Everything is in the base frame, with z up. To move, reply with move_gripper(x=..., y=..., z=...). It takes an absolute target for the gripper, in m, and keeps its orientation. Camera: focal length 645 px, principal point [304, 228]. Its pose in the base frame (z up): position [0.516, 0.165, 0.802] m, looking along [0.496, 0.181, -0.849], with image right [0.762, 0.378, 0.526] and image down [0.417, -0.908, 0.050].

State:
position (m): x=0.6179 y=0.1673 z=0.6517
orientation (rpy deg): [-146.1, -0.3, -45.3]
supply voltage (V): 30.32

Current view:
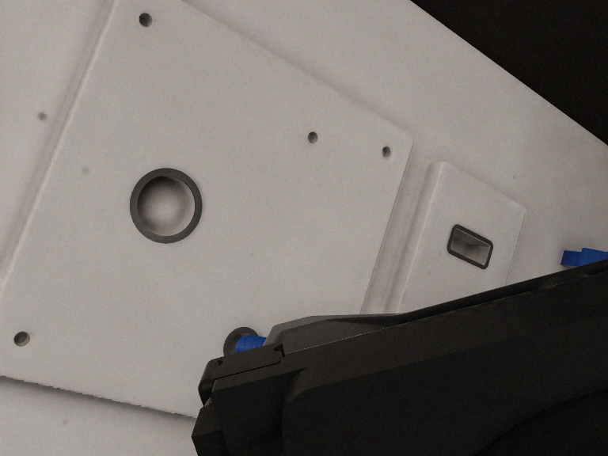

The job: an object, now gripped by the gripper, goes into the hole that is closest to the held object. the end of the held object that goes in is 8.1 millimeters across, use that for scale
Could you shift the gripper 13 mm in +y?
move_gripper(x=0.6179, y=0.1803, z=0.6517)
